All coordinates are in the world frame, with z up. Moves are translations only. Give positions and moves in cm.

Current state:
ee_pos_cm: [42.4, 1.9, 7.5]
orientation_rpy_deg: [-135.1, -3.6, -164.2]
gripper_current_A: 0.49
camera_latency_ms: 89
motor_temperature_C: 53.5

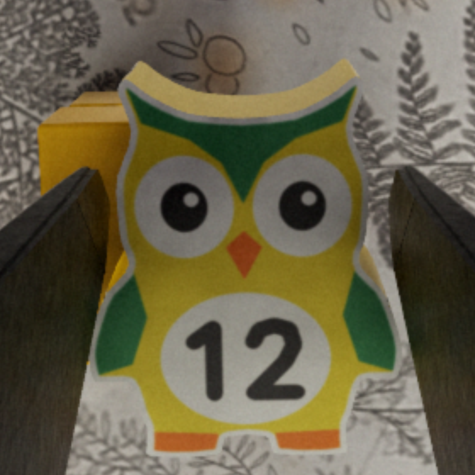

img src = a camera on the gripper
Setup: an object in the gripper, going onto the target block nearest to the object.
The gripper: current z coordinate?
7.5
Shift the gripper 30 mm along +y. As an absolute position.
[42.4, 4.9, 7.5]
